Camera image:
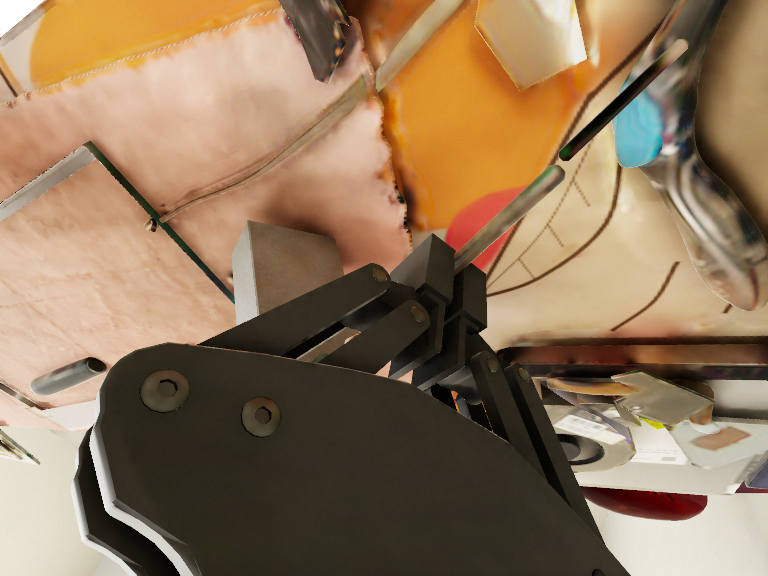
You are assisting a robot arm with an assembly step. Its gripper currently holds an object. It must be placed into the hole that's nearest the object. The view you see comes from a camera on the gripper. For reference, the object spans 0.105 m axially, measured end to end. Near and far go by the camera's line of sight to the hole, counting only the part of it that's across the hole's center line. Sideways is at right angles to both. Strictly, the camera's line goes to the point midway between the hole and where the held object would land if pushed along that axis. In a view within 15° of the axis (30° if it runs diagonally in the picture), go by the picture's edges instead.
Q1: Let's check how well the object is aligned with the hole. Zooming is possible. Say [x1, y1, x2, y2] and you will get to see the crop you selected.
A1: [260, 330, 360, 430]
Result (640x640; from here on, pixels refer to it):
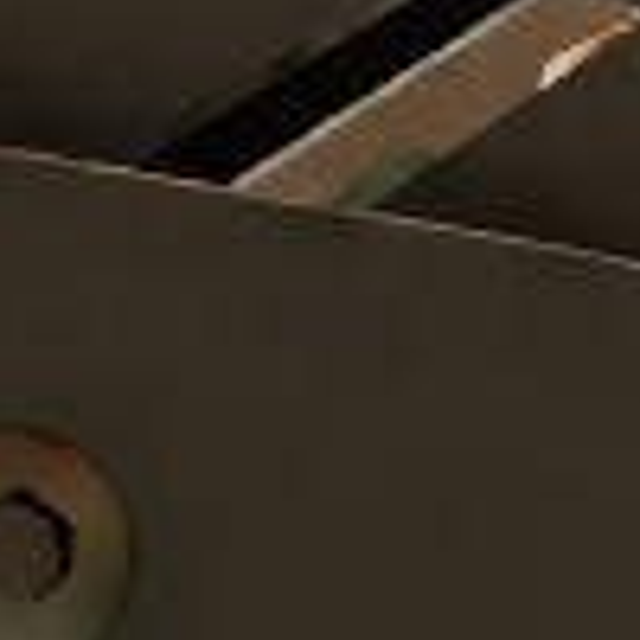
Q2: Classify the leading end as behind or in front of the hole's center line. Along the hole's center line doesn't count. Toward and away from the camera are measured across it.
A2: in front
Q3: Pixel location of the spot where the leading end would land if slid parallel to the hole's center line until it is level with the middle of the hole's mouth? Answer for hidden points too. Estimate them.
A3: [423, 310]
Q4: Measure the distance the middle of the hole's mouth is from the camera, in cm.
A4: 14.4 cm
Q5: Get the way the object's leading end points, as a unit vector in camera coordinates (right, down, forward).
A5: [-0.59, 0.60, 0.54]
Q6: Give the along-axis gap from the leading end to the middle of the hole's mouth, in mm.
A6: 21
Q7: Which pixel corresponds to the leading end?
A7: [606, 139]
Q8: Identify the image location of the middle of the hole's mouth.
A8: [420, 236]
